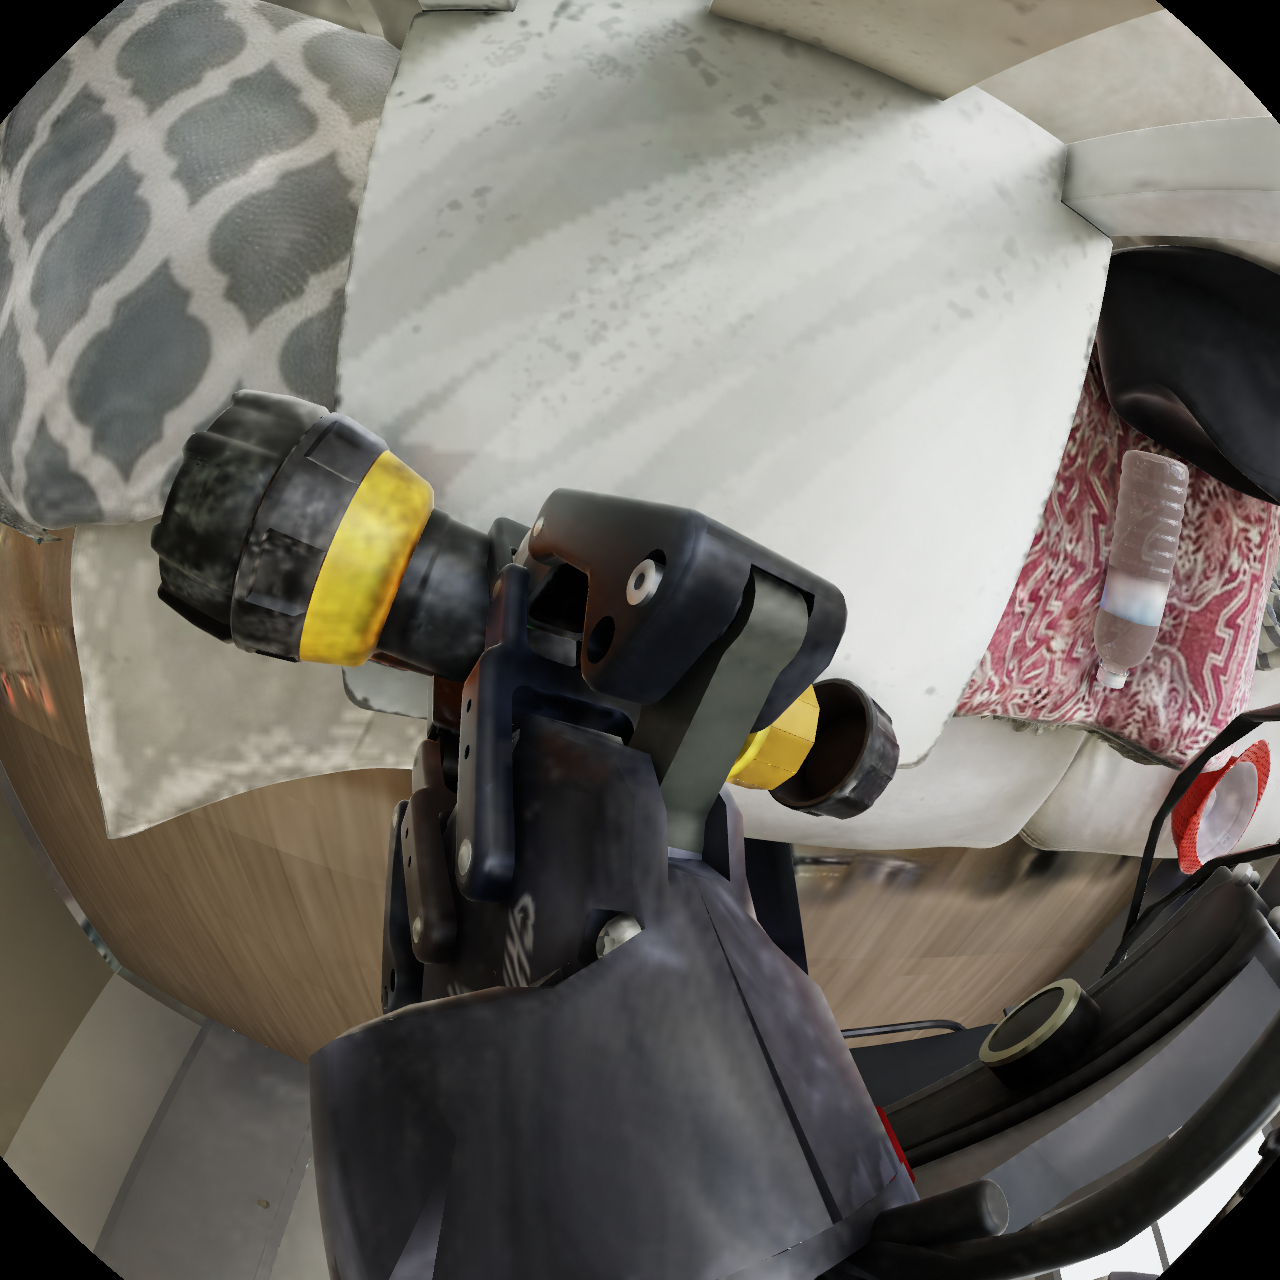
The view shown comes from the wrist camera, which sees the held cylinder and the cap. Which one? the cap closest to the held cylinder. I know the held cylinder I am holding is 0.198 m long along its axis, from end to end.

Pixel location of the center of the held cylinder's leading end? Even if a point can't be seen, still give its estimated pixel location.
[772, 729]
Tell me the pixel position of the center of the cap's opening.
[813, 740]
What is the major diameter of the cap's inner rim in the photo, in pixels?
128 px
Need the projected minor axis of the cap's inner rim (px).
88 px
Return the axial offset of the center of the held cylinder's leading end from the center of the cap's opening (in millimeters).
14 mm
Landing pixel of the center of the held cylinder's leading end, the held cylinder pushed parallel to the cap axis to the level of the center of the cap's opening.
[795, 743]
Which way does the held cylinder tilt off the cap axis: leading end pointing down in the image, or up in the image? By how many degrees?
Up, 7°
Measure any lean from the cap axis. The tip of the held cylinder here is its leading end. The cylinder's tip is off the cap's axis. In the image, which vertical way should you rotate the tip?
Down
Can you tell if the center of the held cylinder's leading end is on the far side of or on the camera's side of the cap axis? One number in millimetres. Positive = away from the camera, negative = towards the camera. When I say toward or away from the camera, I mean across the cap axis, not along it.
+8
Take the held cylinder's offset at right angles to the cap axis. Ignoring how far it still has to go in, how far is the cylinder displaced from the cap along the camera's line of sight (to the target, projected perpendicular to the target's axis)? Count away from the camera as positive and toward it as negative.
+8 mm
